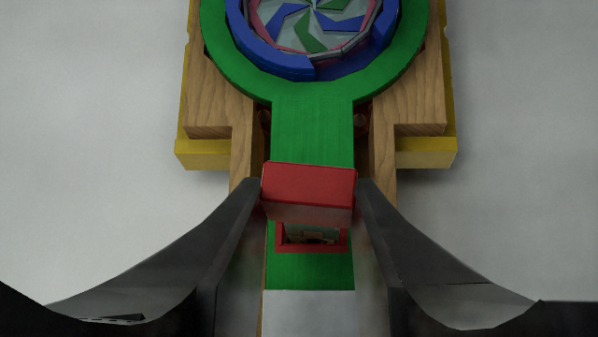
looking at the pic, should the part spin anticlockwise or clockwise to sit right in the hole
anticlockwise
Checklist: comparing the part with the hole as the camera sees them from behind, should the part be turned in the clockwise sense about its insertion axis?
No
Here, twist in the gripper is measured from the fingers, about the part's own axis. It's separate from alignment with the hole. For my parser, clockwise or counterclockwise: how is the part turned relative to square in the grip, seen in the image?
clockwise
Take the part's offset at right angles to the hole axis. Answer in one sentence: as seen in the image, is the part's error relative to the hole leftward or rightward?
Its error is rightward.
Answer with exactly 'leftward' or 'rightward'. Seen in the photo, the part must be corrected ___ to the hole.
leftward
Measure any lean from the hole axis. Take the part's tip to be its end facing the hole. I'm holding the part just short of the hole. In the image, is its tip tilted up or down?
Up
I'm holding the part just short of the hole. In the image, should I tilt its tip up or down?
Down
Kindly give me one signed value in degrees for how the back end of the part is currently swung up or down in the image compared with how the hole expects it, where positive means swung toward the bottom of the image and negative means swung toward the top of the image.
+2°
